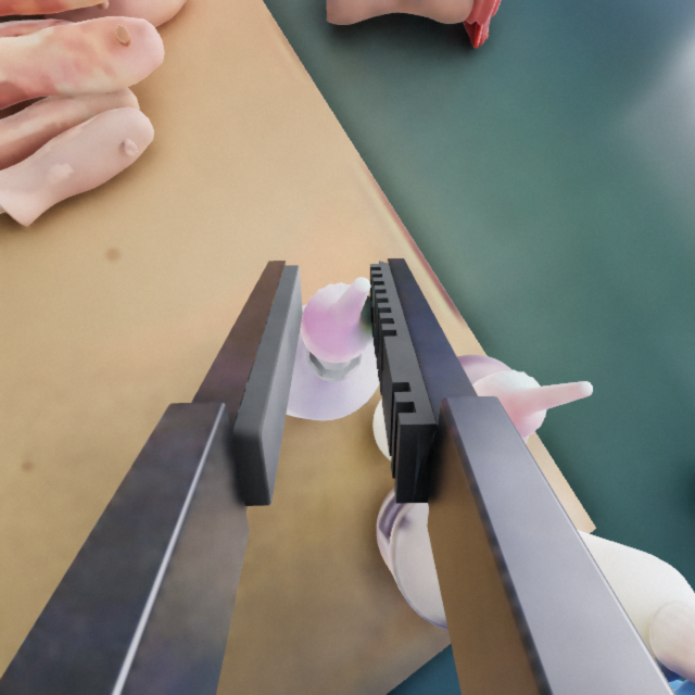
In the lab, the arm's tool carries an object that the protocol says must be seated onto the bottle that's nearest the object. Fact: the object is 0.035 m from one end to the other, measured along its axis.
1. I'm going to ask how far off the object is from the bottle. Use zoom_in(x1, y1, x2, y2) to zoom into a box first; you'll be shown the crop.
zoom_in(270, 260, 420, 410)
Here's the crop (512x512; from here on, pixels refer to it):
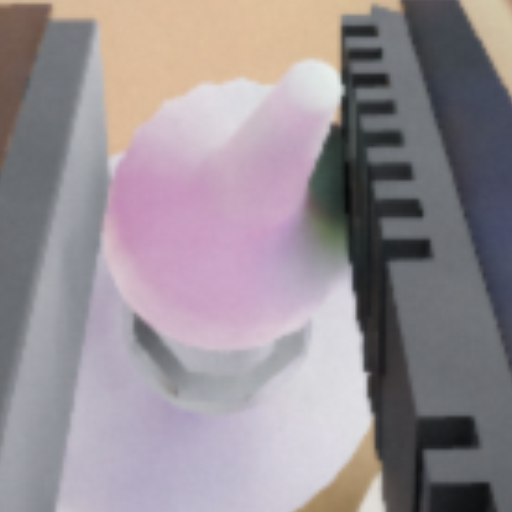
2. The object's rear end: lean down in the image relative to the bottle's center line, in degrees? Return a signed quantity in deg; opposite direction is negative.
0
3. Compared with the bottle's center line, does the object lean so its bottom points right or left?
left
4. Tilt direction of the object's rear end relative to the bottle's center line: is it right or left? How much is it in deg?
2 deg right
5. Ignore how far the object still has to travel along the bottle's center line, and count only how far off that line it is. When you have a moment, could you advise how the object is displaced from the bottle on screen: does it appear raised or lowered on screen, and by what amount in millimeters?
Raised, 4.9 mm
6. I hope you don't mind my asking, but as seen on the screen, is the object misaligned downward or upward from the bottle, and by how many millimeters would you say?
Upward, 4.9 mm
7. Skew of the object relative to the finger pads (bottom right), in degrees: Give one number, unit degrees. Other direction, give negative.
-8
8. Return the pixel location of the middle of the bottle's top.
[220, 309]
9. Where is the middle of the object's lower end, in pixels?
[221, 233]
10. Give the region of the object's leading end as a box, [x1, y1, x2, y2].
[101, 116, 340, 353]
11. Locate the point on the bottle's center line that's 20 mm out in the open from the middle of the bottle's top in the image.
[249, 257]
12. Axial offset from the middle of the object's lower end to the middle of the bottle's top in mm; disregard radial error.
Can't tell exactly when looking along the axis: roughly 0 to 8 mm. A look from the side would help.
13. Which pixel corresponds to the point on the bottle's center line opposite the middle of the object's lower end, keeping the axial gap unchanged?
[223, 304]
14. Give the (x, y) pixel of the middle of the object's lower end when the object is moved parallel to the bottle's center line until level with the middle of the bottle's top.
[218, 239]
